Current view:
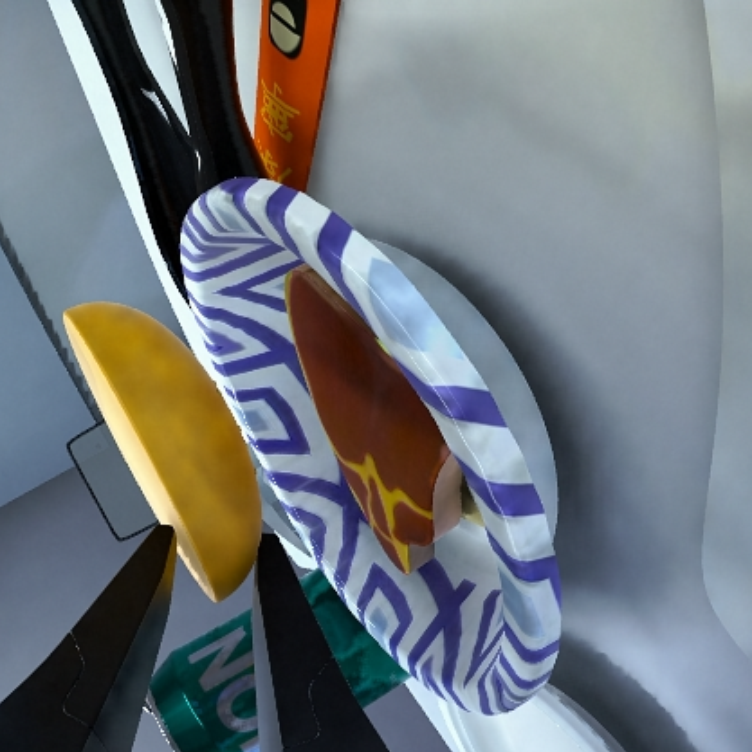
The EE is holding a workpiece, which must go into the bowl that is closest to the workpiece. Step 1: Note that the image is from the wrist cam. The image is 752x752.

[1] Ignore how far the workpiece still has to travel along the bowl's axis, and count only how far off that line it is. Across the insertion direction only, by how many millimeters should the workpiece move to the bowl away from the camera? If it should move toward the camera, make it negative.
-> +13.1 mm

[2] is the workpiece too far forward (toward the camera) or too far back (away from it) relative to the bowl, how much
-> too far forward, 13.1 mm

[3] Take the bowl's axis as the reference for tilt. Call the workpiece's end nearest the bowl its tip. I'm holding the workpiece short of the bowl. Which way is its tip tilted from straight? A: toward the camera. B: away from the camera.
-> B
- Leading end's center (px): (222, 416)
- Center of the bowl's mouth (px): (327, 474)
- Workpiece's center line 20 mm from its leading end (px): (144, 457)
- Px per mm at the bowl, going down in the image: 3.9

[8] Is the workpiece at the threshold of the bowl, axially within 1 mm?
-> No
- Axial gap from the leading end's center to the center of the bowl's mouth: 18.5 mm
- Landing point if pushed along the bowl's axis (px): (291, 379)
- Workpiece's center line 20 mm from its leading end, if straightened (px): (144, 459)
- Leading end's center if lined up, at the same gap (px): (265, 511)
